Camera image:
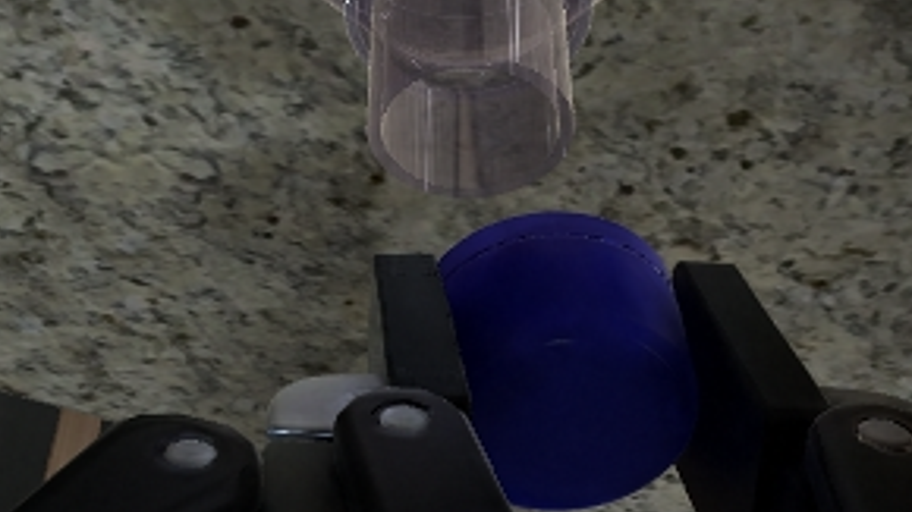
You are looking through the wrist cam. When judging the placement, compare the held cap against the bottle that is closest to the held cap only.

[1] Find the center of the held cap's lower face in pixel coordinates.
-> (543, 310)
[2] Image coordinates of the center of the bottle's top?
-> (469, 131)
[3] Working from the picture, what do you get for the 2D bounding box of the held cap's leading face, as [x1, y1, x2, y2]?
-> [416, 209, 672, 401]
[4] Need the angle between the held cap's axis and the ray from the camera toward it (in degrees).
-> 42.3°
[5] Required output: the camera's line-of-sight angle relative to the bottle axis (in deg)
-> 46.9°
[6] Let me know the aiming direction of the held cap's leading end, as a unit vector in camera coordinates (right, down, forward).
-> [0.02, -0.59, 0.81]
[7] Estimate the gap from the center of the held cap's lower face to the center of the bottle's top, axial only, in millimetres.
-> 19.8 mm
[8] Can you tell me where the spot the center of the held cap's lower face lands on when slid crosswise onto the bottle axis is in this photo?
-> (472, 258)
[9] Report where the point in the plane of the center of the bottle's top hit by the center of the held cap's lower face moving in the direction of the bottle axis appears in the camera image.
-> (535, 183)
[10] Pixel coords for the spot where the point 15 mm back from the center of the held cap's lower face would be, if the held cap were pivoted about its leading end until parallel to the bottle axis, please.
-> (550, 420)
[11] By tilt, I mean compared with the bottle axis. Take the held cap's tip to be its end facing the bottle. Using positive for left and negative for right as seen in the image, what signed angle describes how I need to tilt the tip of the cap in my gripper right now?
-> -4.6°
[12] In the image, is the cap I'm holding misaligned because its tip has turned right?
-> No
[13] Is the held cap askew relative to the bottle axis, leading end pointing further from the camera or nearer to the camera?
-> Further
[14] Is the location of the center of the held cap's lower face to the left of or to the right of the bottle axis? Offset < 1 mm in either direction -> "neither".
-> Right
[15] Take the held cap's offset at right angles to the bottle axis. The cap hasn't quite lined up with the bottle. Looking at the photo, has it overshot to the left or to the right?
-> It has overshot to the right.
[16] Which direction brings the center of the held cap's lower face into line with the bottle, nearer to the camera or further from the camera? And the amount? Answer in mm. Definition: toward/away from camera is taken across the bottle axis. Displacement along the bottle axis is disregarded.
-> Nearer, 10.2 mm
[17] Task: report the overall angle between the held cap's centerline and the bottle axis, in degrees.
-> 12.9°
